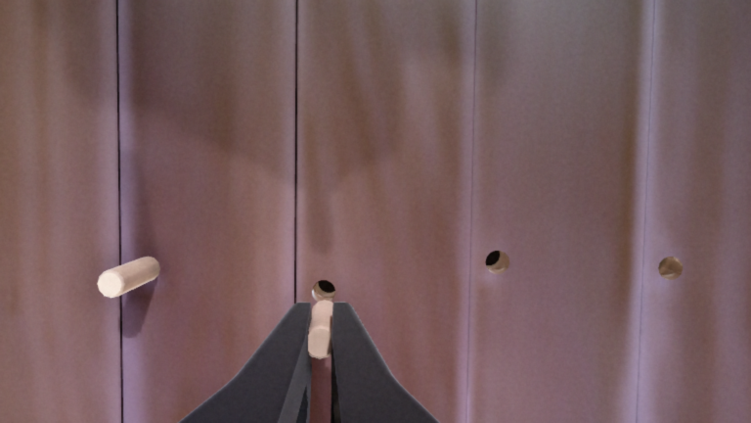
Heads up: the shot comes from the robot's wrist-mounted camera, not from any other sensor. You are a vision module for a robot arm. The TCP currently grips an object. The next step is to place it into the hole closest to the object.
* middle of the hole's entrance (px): (323, 291)
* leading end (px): (324, 312)
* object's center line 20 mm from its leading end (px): (321, 330)
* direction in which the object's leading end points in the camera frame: [-0.06, 0.00, 1.00]
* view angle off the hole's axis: 13 deg
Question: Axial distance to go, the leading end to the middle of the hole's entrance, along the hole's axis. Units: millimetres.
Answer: Hard to tell from nearly end-on: about 3 to 18 mm. A side view would help.
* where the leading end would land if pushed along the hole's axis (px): (329, 302)
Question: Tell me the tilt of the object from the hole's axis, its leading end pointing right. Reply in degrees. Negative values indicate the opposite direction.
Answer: -4
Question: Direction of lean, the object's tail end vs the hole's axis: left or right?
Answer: right
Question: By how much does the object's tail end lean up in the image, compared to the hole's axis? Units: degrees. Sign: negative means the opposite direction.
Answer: 4
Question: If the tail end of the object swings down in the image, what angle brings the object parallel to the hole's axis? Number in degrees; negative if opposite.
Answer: 4
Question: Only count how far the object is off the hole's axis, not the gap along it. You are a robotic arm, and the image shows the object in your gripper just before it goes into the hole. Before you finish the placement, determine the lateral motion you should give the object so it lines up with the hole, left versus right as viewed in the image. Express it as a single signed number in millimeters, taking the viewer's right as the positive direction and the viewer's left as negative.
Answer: -1.3 mm
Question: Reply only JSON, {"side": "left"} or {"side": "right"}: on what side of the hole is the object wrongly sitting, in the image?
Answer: {"side": "right"}
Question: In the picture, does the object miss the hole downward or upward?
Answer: It misses downward in the picture.
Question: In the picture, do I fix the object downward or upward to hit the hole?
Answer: Fix it upward in the picture.
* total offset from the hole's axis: 2.7 mm
